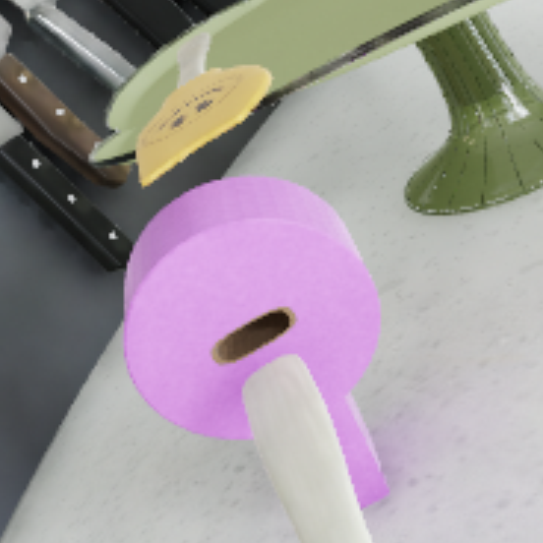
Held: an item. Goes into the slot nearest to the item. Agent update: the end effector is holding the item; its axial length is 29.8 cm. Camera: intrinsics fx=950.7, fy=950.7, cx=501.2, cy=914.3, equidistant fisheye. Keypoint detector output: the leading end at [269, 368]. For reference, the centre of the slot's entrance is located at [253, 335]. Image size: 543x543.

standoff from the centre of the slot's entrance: 15.1 mm

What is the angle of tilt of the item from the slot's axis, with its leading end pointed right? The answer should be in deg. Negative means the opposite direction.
-3.4

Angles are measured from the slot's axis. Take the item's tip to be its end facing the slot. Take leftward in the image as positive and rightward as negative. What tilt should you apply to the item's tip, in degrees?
-3.4°
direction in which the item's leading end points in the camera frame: [-0.34, -0.87, 0.35]

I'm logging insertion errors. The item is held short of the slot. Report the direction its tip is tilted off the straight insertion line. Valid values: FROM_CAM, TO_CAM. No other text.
TO_CAM

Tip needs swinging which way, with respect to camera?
Away from the camera.

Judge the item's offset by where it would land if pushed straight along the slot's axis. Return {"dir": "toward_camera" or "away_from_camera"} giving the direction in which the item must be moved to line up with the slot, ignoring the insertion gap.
{"dir": "toward_camera"}
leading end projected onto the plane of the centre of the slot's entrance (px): [263, 344]

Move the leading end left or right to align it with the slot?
left

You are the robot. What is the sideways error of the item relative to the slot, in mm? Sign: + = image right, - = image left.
+2.3 mm
